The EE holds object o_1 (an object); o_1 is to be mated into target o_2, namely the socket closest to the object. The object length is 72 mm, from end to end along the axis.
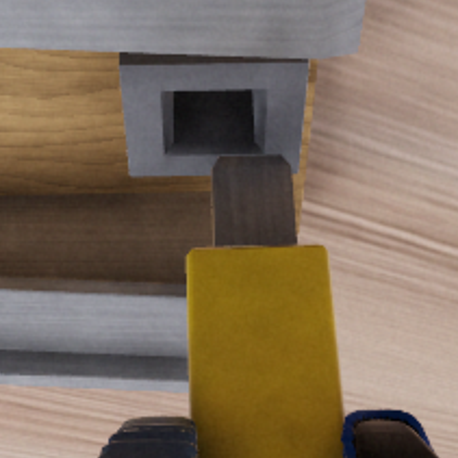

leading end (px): (249, 172)
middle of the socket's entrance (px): (214, 123)
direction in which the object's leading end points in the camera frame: [-0.04, -0.84, 0.54]
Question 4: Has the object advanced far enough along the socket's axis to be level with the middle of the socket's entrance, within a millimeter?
no
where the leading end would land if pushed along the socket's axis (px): (247, 135)
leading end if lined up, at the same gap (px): (215, 160)
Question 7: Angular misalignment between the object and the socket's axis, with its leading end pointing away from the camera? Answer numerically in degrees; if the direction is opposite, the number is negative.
-1.1
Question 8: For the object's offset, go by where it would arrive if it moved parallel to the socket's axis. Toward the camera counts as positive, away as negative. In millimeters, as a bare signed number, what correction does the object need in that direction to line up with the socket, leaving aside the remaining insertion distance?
3
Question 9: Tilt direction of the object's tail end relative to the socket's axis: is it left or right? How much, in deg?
right, 0.5°
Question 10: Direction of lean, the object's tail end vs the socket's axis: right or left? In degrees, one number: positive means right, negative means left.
+0.5
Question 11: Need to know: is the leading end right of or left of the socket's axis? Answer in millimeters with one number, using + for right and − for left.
+5
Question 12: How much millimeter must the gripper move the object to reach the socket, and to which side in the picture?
5 mm to the left
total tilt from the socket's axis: 1.2°
